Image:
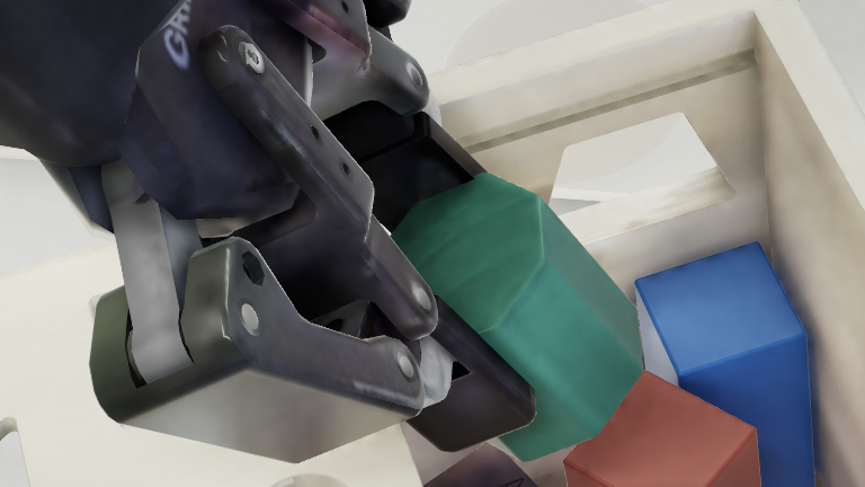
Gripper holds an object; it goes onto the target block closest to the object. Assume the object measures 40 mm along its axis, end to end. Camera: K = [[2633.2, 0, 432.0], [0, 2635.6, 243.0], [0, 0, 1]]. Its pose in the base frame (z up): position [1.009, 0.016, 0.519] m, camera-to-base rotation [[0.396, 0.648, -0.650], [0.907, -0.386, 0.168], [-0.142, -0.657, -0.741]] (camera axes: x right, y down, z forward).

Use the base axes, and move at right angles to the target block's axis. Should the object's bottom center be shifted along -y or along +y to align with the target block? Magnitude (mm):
+y, 20 mm

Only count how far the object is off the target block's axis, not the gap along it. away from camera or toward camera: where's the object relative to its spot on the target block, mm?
toward camera, 9 mm

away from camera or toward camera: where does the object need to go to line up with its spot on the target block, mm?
away from camera, 9 mm

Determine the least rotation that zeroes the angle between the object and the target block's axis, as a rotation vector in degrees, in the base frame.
[-21, 7, 0]

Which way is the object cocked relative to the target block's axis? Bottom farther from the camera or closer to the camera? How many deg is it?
0°

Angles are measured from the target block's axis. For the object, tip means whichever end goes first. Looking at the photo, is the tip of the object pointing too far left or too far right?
It's pointing too far right.

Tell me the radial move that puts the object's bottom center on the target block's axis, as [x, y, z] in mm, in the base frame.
[-1.9, 20.4, 0.0]

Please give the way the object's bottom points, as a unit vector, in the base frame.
[0.13, 0.36, -0.92]
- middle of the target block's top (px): (659, 443)
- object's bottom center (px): (555, 371)
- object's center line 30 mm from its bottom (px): (478, 289)
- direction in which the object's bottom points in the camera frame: [0.51, 0.55, 0.66]
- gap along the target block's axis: 39 mm
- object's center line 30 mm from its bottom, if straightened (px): (538, 272)
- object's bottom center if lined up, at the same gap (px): (643, 324)
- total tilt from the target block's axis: 23°
